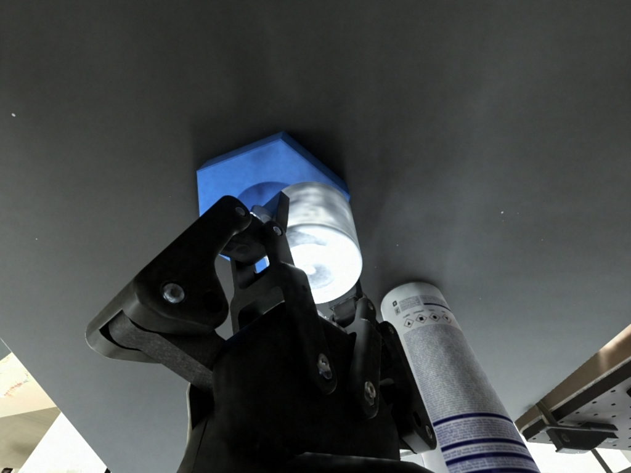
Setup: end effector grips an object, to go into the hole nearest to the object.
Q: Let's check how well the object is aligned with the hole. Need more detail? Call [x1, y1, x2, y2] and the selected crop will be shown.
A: [190, 90, 440, 340]
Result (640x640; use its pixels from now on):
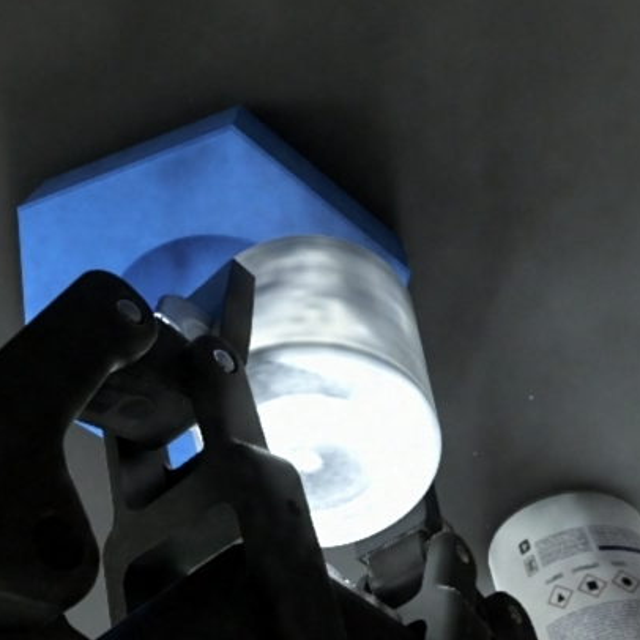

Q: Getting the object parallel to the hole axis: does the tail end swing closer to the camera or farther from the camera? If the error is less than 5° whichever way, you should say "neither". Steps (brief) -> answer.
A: Leading end at (298, 334)
50 mm back along its center line: (295, 461)
If it were straight, that would be at (294, 452)
The difference has a component of 9.6 px farther from the camera
At about 3.64 px/mm, that's 9.6 / 3.64 = 2.6 mm
Its tail end leans asin(2.6 / 50) = 3° that way, so its leading end points closer to the camera
Answer: neither

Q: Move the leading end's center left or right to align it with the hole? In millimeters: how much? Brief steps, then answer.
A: Leading end at (298, 334), hole at (209, 338)
Gap along the axis ≈ 2.4 mm
Pushed straight in, it lands at (298, 330)
Its miss has a component of 86.5 px right
Scale that way ≈ 3.63 px/mm
Offset = 86.5 / 3.63 = 23.8 mm
Answer: Left, 23.8 mm

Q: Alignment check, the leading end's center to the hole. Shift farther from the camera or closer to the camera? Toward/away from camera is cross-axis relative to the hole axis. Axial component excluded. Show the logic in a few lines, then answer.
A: Leading end at (298, 334), hole at (209, 338)
Gap along the axis ≈ 2.4 mm
Pushed straight in, it lands at (298, 330)
Its miss has a component of 21.4 px closer to the camera
Scale that way ≈ 3.12 px/mm
Offset = 21.4 / 3.12 = 6.9 mm
Answer: Farther

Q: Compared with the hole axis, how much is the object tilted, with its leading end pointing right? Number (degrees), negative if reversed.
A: -1

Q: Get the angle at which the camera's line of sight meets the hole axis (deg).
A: 31°

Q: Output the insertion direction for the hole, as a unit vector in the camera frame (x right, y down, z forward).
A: [-0.01, -0.55, 0.84]

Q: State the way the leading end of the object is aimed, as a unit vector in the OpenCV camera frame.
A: [-0.01, -0.59, 0.80]
